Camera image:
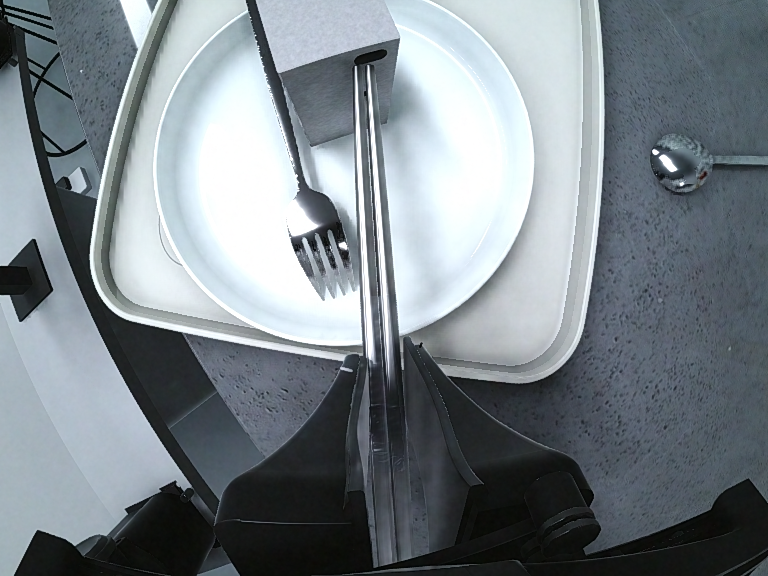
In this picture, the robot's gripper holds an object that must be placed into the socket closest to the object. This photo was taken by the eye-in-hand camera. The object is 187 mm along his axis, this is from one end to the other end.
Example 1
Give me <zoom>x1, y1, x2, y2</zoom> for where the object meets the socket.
<zoom>300, 30, 410, 140</zoom>
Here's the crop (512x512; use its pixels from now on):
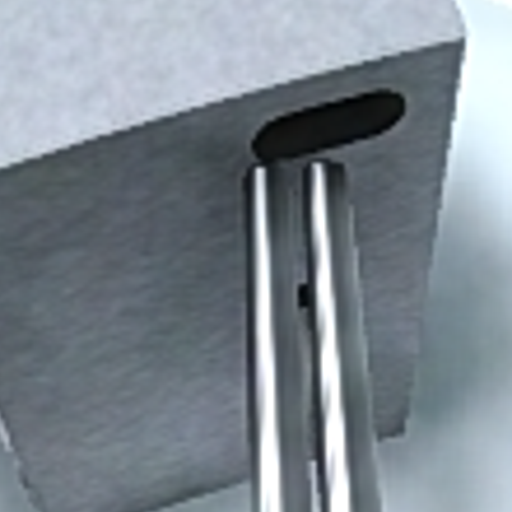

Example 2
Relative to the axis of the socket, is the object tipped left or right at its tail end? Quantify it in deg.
15° left

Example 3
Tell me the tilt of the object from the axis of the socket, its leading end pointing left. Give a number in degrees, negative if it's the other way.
-15

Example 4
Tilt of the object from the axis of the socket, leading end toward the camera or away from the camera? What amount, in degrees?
2° away
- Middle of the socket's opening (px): [329, 126]
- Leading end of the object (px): [295, 167]
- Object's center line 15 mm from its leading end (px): [306, 356]
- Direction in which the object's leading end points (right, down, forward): [-0.06, -1.00, -0.06]
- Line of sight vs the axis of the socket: 61°
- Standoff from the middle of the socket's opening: 1.7 mm
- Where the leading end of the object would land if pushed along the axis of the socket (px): [288, 149]
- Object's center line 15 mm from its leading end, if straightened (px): [364, 346]
